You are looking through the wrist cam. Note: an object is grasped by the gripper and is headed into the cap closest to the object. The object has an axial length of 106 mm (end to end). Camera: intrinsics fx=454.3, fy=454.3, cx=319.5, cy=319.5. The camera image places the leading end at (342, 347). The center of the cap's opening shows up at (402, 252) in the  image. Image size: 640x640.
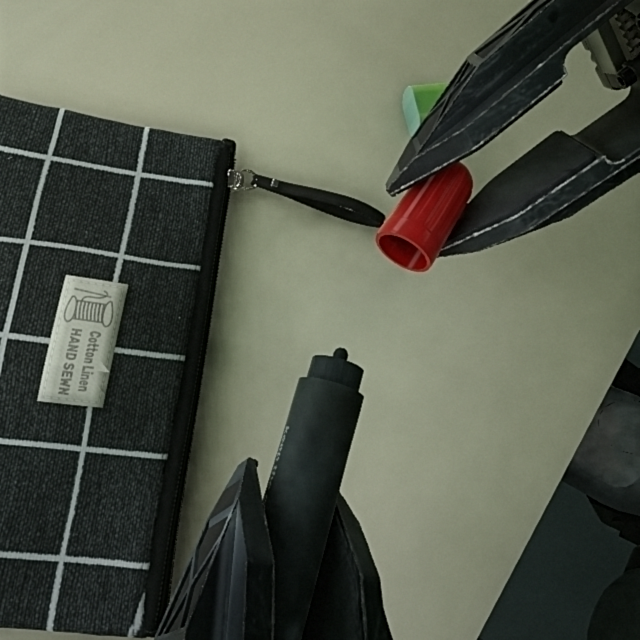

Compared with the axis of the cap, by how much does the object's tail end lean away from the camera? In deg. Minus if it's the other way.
-4

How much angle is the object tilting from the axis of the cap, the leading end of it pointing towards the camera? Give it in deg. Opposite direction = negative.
-4

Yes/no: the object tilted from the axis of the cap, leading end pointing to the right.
No

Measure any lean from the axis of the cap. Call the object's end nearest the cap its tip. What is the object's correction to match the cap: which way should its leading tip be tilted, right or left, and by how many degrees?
Right, 16 degrees

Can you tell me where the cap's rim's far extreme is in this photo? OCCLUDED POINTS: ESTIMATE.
(396, 262)

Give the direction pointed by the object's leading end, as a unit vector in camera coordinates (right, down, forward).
[0.28, -0.91, 0.32]

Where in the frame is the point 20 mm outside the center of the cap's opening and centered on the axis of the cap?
(369, 304)

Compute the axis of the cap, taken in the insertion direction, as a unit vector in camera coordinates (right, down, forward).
[0.54, -0.81, 0.23]

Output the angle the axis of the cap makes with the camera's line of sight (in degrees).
64°

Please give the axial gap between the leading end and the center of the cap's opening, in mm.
35.4 mm

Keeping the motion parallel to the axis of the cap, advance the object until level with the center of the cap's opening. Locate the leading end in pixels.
(403, 252)

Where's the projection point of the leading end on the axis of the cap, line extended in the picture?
(341, 347)
